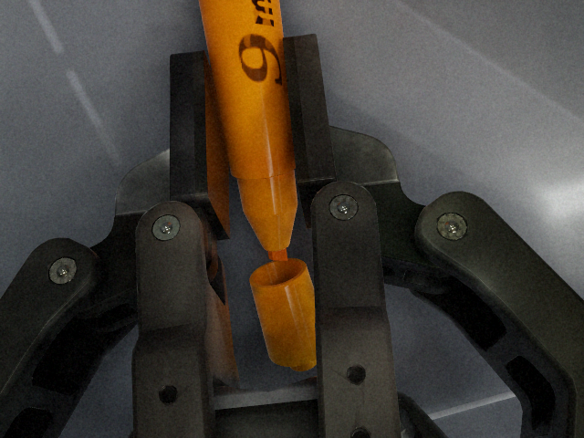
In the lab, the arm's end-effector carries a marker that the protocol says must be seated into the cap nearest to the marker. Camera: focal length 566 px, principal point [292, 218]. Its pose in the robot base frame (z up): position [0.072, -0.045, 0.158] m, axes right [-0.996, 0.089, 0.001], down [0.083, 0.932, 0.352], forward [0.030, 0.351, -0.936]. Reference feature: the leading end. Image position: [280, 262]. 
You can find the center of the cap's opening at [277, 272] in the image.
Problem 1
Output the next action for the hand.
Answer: Swing the marker's tail end 7° to the left, pivoting on its leading end. Move the marker 3.3 mm further from the camera. Then push it straight in.
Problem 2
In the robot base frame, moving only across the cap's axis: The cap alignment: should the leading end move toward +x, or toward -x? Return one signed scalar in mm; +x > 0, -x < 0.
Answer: 2.0
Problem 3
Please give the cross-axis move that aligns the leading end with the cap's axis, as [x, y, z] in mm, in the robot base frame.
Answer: [2.0, 0.2, -3.0]
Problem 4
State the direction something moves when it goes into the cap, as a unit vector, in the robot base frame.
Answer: [-0.16, 0.99, -0.03]
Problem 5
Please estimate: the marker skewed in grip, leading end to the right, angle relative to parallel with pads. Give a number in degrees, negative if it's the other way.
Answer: 0
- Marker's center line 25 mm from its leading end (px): [267, 171]
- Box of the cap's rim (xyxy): [253, 259, 302, 285]
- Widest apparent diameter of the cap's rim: 51 px
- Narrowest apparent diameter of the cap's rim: 22 px
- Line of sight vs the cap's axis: 64°
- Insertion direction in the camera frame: [0.25, 0.90, 0.37]
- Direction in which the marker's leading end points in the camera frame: [0.13, 0.92, 0.37]
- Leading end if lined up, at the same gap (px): [273, 258]
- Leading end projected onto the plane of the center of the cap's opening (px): [284, 275]
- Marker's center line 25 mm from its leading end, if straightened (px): [254, 174]
